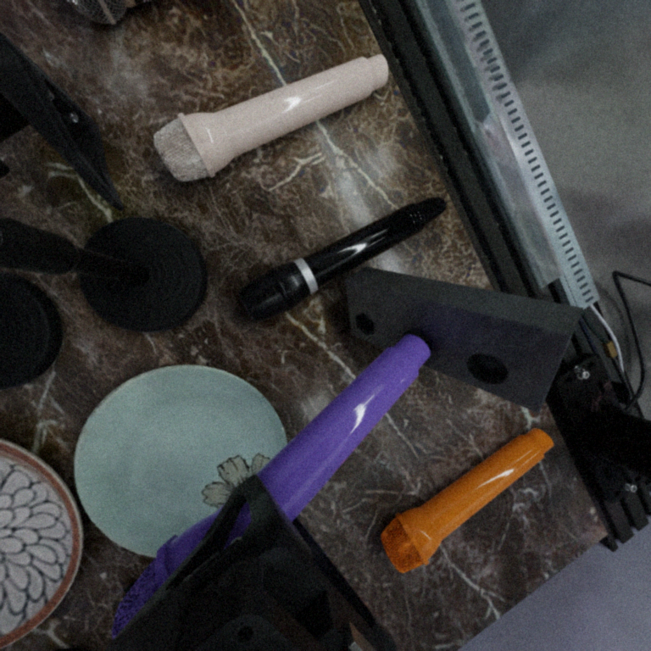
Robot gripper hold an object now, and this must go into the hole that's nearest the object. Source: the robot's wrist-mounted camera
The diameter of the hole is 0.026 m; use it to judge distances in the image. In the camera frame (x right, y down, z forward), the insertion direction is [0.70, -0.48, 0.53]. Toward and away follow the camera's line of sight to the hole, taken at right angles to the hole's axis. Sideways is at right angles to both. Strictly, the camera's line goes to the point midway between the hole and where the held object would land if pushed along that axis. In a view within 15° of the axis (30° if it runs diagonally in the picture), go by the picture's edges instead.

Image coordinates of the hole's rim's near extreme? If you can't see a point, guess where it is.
[424, 334]
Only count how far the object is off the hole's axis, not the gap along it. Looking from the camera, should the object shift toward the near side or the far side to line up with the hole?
Far side
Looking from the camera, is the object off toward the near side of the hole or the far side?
Near side
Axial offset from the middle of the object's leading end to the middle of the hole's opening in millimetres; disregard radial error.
5.9 mm
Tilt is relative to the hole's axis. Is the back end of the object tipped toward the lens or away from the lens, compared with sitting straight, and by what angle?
Away from the lens, 12°
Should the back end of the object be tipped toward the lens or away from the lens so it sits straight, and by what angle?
Toward the lens, 12°
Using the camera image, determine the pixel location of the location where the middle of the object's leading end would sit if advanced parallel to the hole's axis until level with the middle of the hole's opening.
[420, 342]
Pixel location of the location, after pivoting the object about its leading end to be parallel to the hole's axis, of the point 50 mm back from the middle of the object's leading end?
[380, 382]
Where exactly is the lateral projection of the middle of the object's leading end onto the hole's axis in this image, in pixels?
[412, 346]
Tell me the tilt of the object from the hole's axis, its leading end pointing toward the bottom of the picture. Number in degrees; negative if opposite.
-1
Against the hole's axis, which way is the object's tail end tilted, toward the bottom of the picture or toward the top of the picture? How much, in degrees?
down, 1°
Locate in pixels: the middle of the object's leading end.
[417, 346]
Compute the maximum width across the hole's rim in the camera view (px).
32 px
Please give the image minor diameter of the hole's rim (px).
22 px
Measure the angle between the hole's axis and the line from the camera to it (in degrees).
46°
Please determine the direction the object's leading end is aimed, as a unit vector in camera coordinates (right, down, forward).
[0.72, -0.59, 0.37]
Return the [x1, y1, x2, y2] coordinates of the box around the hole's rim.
[402, 329, 430, 356]
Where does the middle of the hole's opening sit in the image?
[416, 343]
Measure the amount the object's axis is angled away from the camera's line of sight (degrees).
58°
